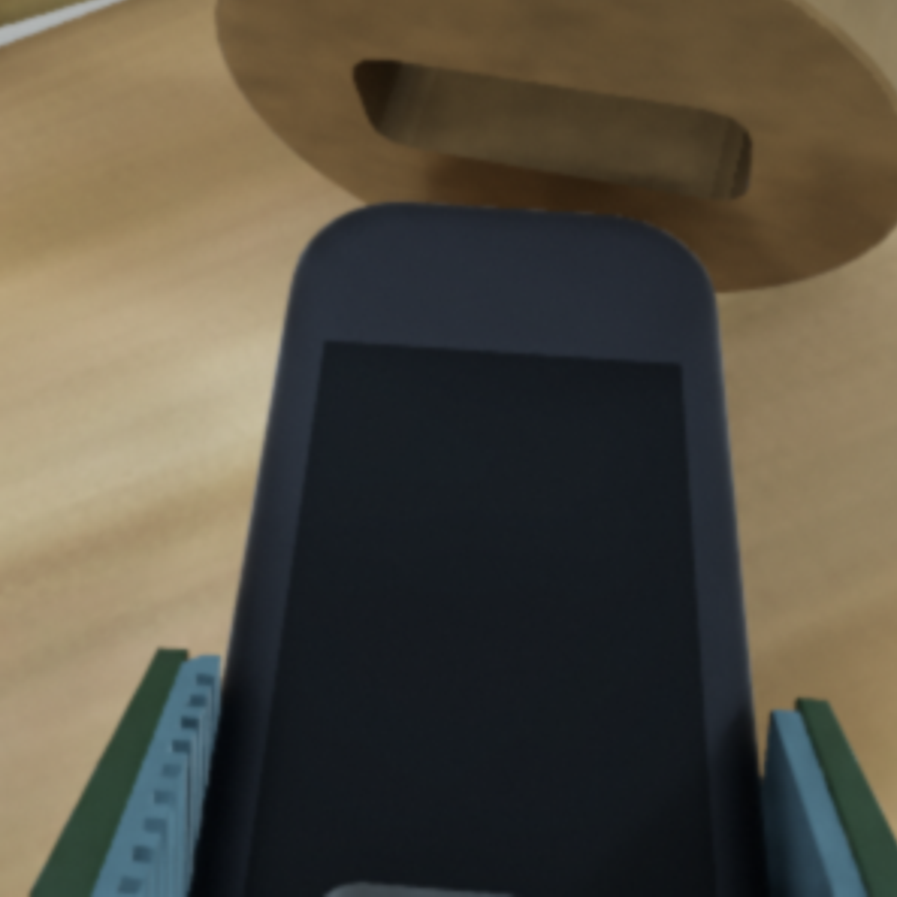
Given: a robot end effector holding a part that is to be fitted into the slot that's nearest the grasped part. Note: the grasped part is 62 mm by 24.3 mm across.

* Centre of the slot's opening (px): x=547, y=130
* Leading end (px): x=503, y=242
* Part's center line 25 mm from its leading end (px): x=498, y=374
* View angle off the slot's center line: 60 degrees
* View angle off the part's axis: 49 degrees
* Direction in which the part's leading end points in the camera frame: [0.07, -0.72, 0.69]
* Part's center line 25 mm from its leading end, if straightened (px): x=459, y=389
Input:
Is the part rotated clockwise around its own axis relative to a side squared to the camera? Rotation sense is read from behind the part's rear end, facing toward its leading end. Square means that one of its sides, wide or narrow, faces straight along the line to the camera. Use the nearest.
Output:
Yes
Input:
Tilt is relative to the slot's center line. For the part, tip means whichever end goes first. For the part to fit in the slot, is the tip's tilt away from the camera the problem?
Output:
Yes
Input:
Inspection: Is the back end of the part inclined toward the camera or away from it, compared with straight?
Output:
The back end is inclined 17° toward the camera.
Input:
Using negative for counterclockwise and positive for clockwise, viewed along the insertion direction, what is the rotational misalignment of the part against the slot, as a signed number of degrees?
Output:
+8°
